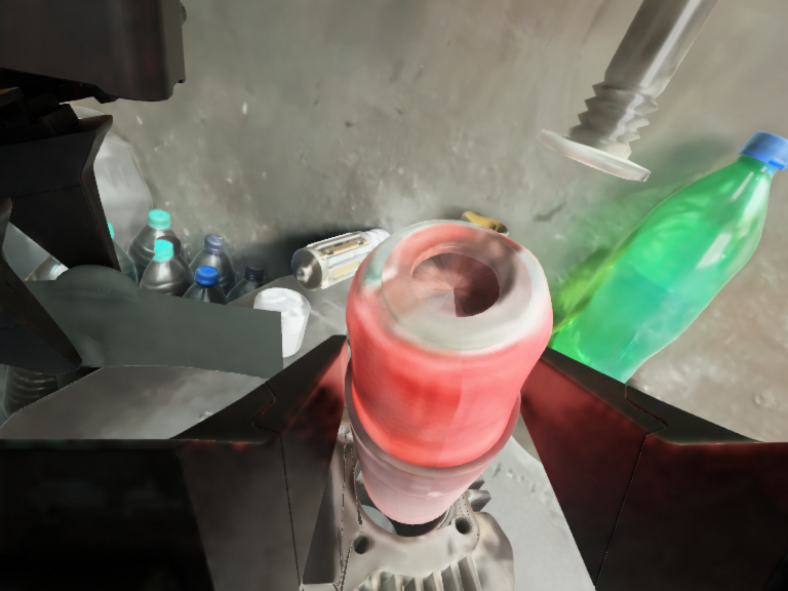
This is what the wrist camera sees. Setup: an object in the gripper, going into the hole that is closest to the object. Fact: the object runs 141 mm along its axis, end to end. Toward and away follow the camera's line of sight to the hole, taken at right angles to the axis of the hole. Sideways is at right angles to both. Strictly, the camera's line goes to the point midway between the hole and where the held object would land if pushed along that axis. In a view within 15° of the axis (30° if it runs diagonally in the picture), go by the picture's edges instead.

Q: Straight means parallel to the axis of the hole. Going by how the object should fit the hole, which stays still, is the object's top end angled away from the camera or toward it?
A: The top end is angled 25 degrees toward the camera.
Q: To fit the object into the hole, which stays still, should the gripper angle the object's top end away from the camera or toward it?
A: Angle the top end 25 degrees away from the camera.
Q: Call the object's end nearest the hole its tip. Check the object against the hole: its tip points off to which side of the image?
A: Right
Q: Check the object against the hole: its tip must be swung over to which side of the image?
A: Left
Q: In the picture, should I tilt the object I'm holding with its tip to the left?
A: Yes
